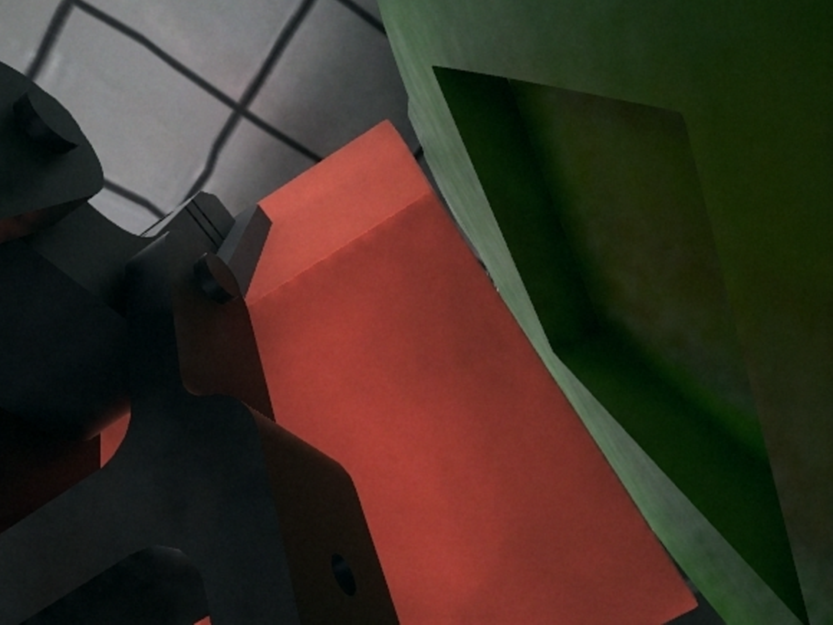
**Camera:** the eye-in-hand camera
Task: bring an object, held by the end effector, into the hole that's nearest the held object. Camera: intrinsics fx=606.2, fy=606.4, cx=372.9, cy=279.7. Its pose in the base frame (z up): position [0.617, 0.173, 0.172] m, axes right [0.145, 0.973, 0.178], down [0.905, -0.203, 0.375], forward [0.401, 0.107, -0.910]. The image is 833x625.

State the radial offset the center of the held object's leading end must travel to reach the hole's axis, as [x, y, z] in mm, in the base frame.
[-0.6, -0.2, 7.1]

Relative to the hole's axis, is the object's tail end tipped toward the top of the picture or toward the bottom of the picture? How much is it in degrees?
3 degrees down

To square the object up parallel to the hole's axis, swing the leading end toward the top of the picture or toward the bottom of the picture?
down

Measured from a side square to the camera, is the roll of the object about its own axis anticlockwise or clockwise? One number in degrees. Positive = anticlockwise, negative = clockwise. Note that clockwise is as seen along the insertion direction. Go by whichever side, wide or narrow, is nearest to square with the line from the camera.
-28

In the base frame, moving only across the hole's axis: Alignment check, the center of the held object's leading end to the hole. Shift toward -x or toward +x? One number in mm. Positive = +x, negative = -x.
-0.6

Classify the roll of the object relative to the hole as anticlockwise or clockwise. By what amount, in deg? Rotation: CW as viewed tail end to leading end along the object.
5 degrees anticlockwise

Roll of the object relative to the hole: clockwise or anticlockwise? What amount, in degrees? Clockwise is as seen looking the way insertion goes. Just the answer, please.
5 degrees anticlockwise

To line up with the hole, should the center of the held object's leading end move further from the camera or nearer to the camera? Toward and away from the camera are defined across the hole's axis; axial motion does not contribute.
nearer

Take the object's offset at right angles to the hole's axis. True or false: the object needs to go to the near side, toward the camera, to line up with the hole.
True

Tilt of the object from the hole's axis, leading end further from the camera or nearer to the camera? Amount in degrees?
9 degrees nearer
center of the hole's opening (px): (583, 293)
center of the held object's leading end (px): (511, 307)
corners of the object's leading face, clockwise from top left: (386, 112), (543, 356), (702, 606), (431, 186)
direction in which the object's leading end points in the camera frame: [0.83, -0.53, -0.17]
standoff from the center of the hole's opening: 10.0 mm
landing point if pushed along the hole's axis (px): (564, 279)
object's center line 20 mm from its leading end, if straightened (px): (407, 363)
